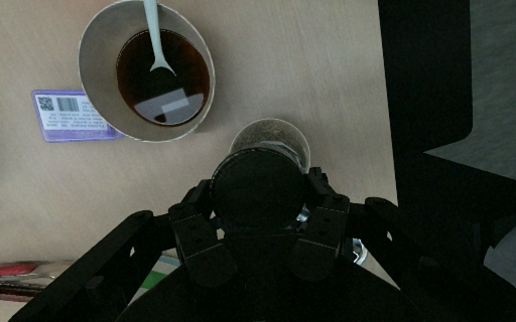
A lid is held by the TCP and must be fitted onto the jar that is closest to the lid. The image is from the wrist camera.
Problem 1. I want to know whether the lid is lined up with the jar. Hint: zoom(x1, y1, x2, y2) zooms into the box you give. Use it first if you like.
zoom(180, 120, 340, 280)
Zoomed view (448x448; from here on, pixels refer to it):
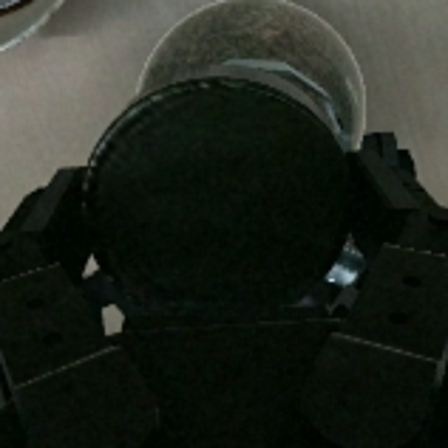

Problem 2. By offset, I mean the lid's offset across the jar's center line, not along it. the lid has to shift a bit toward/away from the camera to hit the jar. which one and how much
away, 4 mm

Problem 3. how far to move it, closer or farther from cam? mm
farther, 4 mm
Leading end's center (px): (220, 184)
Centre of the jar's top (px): (253, 163)
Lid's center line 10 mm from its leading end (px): (222, 199)
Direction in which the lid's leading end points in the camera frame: [-0.03, -0.28, 0.96]
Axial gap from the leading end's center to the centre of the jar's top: 21 mm
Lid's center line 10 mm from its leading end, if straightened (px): (222, 199)
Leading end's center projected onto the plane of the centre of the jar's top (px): (218, 157)
